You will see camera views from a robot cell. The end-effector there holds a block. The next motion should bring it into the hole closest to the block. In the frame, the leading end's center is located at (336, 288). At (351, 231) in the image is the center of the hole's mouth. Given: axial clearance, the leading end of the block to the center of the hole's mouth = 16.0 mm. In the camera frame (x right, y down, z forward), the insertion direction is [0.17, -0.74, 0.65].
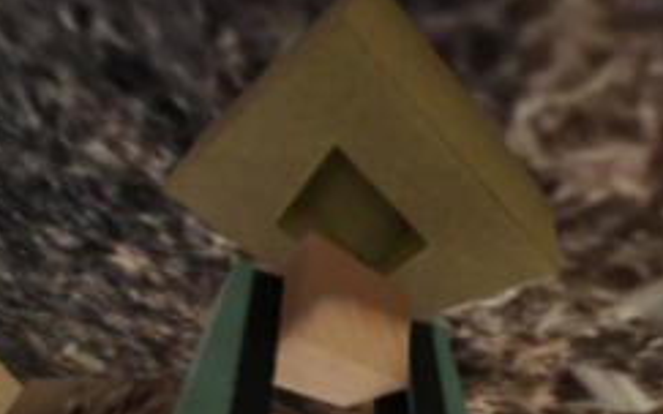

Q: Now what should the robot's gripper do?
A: Swing the block's rear end 7 deg left and 8 deg closer to the camera, pivoting on its leading end. Move the block 7 mm closer to the camera. Then slide it straight in.
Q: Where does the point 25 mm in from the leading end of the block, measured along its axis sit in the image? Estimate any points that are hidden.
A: (324, 375)
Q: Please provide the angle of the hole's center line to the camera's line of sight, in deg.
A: 48 deg
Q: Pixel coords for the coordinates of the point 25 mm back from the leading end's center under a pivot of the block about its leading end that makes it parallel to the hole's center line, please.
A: (313, 367)
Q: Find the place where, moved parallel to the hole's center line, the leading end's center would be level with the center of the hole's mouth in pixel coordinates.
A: (348, 247)
